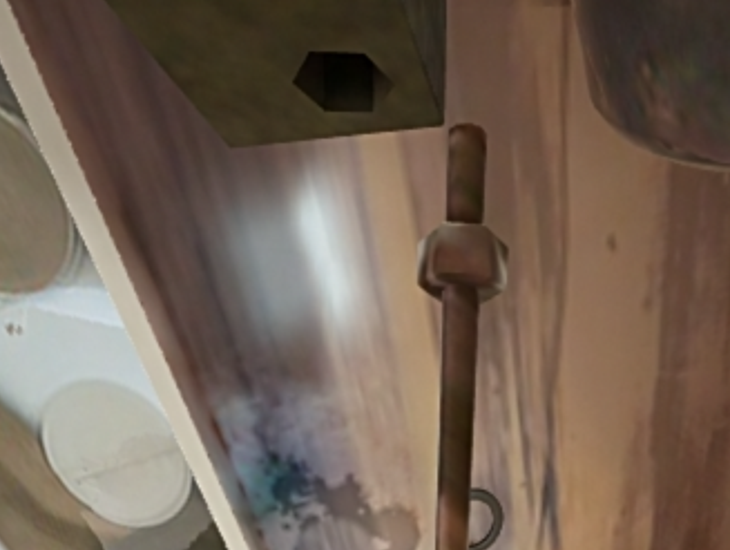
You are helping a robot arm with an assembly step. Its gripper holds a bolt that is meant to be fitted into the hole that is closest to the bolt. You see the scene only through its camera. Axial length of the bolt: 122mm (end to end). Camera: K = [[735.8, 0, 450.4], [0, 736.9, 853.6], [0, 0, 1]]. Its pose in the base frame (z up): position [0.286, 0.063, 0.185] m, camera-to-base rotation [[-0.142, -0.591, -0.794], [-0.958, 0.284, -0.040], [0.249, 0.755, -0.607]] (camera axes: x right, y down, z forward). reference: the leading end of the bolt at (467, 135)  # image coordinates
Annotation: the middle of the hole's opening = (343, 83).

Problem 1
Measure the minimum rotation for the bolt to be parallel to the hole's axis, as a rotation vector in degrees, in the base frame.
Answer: [1, 0, 1]

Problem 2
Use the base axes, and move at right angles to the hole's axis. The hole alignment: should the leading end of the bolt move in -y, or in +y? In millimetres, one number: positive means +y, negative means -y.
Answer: +13.3

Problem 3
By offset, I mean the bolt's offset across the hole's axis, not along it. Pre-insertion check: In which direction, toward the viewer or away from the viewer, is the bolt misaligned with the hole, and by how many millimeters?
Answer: Toward the viewer, 1.7 mm

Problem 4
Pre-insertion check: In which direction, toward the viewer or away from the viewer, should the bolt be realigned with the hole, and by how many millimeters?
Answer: Away from the viewer, 1.7 mm

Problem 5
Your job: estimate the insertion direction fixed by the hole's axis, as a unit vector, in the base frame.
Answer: [0.81, -0.28, -0.51]

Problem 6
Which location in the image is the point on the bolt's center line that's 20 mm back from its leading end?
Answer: (459, 340)

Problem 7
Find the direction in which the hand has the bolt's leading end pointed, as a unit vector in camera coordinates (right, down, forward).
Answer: [0.04, -0.95, -0.32]

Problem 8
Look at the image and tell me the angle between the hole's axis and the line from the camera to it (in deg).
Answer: 63

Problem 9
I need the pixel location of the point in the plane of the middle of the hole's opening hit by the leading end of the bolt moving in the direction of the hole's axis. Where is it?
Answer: (468, 81)
